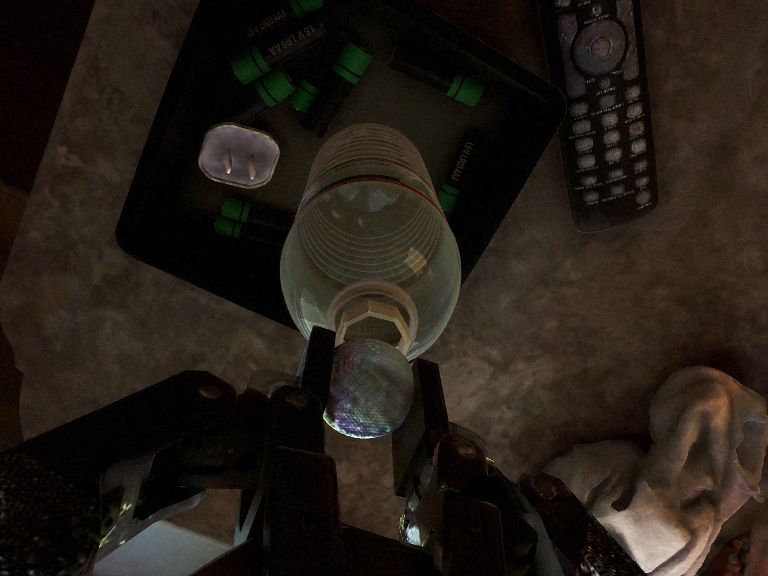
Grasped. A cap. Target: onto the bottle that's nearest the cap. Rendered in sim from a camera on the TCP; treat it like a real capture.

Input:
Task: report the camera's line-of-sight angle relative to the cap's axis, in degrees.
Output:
33
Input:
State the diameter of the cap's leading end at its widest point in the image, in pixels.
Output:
95
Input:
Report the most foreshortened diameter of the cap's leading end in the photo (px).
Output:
80
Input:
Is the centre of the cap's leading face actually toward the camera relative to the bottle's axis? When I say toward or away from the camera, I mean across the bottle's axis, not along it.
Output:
no
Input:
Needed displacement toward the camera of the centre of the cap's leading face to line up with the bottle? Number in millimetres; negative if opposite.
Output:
8.2
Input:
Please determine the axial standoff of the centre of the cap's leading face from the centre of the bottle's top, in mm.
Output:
5.1
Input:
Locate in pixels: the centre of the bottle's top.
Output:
[372, 345]
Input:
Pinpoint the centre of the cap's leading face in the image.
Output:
[365, 379]
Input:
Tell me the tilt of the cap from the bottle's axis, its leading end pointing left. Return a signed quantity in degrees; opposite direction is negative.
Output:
-1
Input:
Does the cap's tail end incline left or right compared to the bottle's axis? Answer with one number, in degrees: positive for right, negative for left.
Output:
-1
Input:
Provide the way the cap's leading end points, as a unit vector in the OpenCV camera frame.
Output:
[-0.01, -0.42, 0.91]
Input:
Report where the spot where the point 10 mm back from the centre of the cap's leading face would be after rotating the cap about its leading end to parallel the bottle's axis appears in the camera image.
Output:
[365, 399]
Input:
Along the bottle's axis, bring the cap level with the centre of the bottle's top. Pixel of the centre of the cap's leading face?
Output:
[365, 369]
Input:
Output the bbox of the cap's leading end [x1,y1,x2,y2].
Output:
[318, 337, 413, 418]
